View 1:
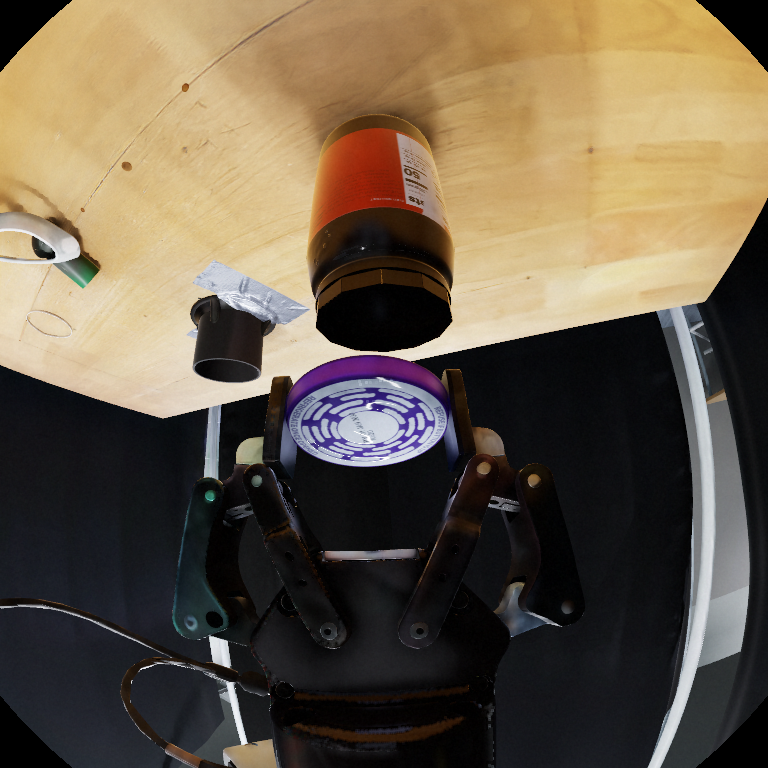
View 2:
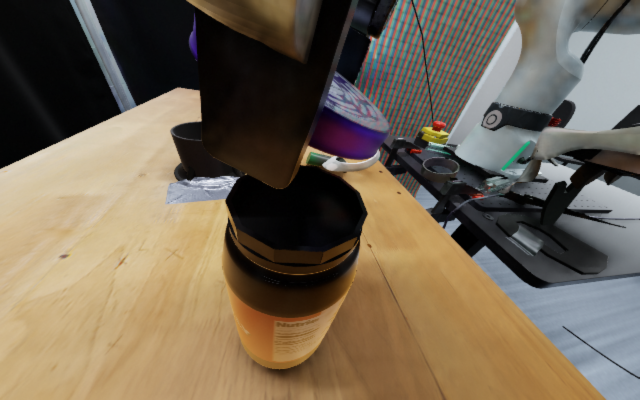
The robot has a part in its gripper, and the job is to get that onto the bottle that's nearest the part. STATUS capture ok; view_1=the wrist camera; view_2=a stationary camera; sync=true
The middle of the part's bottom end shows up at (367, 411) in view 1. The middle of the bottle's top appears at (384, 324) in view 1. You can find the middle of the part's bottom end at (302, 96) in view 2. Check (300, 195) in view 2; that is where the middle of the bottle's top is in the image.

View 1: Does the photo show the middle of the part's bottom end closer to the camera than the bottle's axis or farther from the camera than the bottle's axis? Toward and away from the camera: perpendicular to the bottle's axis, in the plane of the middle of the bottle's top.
farther

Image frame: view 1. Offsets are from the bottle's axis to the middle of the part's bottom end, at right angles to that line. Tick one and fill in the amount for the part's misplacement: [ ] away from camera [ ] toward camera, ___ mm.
Away from camera, 6.2 mm

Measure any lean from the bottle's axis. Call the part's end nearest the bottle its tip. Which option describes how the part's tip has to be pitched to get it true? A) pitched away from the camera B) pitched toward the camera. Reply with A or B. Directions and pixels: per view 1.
B

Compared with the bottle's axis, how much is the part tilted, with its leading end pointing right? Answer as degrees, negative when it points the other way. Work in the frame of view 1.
-0.8

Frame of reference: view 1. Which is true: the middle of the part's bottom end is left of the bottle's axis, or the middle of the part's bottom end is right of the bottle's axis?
left

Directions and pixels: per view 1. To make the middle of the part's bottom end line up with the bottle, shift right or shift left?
right
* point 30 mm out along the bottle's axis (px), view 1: (388, 390)
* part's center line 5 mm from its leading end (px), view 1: (368, 422)
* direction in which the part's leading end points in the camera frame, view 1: [-0.06, -0.76, 0.65]
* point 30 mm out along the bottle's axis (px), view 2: (309, 126)
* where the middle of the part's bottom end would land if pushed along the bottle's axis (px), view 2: (293, 182)
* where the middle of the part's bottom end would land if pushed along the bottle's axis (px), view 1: (365, 331)

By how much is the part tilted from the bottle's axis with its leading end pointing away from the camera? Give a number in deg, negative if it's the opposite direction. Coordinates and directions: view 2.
6.6

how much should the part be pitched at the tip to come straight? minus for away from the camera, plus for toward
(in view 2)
+6.6°

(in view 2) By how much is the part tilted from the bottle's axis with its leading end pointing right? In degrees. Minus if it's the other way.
-20.2
